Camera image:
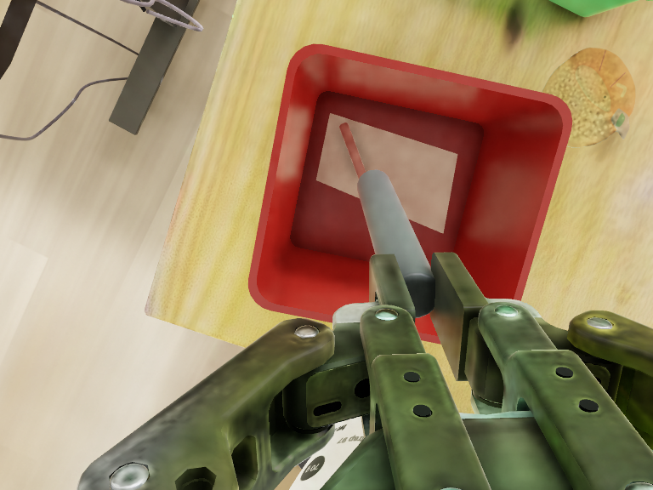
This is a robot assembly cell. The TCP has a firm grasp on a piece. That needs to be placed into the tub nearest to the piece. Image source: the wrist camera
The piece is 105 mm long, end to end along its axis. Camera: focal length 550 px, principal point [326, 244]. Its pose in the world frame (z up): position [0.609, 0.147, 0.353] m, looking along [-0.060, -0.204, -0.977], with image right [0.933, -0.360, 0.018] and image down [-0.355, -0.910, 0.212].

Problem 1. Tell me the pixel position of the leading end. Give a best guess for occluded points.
[373, 184]

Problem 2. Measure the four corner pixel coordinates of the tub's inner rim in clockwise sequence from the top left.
[299, 48], [567, 107], [497, 346], [252, 299]

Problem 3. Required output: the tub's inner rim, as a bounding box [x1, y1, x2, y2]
[252, 48, 567, 346]

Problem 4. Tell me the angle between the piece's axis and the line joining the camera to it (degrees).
20°

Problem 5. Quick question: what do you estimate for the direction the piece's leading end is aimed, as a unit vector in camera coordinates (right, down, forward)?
[-0.04, -0.42, 0.91]

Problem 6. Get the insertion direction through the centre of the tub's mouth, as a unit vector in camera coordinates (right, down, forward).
[-0.02, -0.21, 0.98]

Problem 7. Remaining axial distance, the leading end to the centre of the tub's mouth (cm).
Can't tell exactly from nearly end-on: roughly 0.00 to 0.90 cm. A side view would help.

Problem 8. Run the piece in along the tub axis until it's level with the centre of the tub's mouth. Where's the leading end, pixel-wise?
[372, 183]

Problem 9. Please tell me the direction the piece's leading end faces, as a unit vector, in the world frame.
[0.06, 0.21, -0.98]

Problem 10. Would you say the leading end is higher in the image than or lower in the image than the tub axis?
Higher

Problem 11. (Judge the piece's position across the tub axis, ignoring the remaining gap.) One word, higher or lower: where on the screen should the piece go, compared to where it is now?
lower

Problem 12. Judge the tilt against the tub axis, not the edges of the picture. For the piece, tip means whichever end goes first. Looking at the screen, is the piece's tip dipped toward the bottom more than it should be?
No

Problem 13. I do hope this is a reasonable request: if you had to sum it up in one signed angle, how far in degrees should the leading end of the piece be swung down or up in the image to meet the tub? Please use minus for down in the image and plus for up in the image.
-13°

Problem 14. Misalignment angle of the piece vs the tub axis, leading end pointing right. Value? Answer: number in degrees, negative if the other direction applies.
-1

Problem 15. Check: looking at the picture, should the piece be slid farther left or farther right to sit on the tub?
Farther right

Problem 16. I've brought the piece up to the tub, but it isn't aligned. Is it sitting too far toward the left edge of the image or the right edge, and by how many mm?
The left edge, 15.9 mm

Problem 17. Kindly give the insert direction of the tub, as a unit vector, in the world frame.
[0.00, 0.00, -1.00]

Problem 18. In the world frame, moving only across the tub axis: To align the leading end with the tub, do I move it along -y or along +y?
-y
